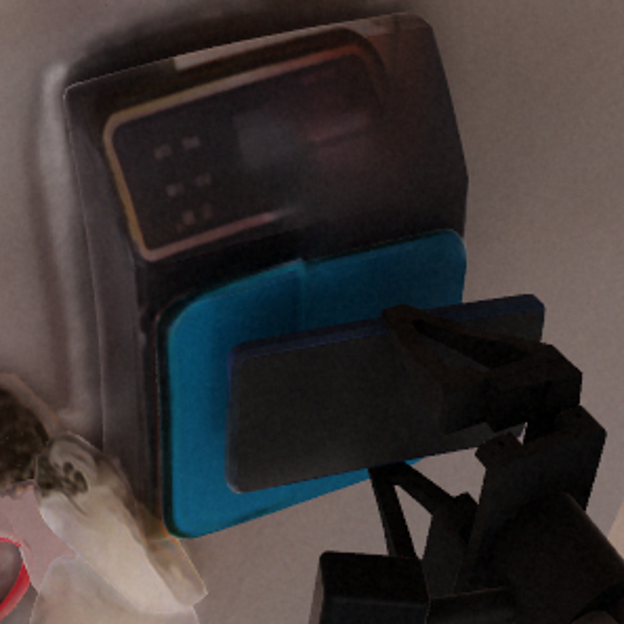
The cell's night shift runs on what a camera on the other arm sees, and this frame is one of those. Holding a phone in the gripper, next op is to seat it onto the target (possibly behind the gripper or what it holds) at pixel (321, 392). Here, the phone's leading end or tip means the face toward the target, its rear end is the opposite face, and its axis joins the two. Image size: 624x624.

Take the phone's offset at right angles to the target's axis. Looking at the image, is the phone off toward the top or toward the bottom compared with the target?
It's off toward the top of the image.
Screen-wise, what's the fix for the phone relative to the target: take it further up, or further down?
Take it further down on the screen.
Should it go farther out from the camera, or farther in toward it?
Farther out from the camera, 9.3 mm.
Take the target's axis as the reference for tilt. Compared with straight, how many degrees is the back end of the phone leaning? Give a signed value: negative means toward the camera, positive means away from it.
-7°
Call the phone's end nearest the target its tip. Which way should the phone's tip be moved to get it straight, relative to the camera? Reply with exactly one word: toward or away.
toward
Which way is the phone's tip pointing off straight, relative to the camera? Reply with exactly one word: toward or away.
away
